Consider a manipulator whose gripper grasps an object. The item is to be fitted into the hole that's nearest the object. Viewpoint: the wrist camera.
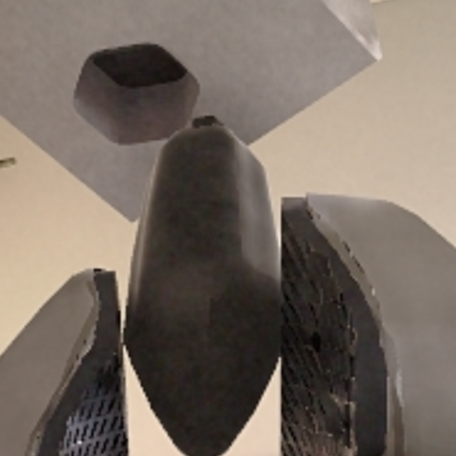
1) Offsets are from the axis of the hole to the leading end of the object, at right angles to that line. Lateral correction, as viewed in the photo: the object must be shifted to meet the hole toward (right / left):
Left

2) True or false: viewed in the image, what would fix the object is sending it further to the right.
False

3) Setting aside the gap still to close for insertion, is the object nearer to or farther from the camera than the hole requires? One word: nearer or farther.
farther

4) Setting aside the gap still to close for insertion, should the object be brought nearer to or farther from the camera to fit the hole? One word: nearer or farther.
nearer

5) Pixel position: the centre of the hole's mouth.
(135, 95)

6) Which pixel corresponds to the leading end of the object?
(206, 130)

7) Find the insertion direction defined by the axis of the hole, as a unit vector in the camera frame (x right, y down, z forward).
[0.04, -0.61, 0.79]

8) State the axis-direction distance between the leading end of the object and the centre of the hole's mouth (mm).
4.3

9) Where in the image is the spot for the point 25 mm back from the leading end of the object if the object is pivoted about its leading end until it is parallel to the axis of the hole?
(204, 248)

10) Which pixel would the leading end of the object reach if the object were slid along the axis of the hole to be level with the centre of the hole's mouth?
(206, 112)
